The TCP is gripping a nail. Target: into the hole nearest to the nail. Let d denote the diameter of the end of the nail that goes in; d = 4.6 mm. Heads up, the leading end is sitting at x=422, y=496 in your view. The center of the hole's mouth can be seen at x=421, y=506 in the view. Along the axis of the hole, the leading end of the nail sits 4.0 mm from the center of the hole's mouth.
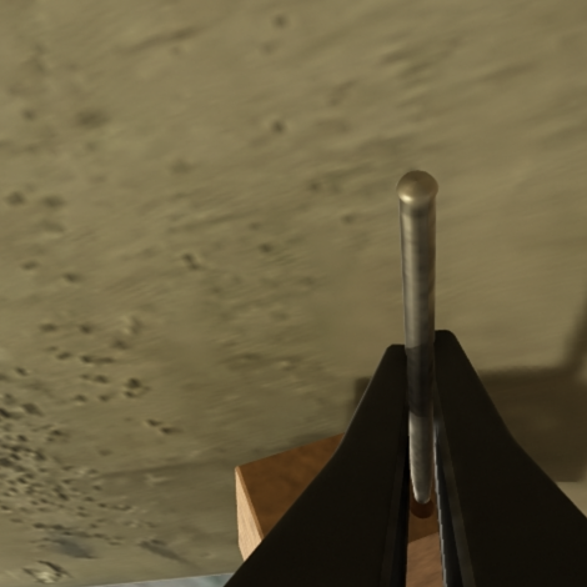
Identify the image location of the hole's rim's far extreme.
x=424, y=495
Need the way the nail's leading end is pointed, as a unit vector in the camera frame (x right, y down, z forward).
[0.10, 0.65, 0.75]
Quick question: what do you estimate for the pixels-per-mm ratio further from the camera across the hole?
3.9
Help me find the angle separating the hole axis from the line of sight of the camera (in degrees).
32°
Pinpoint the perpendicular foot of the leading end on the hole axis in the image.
x=424, y=497
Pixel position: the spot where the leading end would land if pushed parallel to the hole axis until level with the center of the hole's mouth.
x=420, y=506
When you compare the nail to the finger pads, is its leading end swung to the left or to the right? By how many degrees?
0°
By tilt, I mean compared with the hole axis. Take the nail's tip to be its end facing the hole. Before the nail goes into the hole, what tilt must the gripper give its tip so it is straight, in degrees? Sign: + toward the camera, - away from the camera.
+11°
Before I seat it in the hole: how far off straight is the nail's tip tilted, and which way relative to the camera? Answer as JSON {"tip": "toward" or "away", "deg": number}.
{"tip": "away", "deg": 11}
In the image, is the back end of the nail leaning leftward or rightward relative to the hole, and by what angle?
Leftward, 6°
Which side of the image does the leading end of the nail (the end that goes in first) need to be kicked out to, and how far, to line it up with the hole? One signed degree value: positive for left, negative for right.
6°
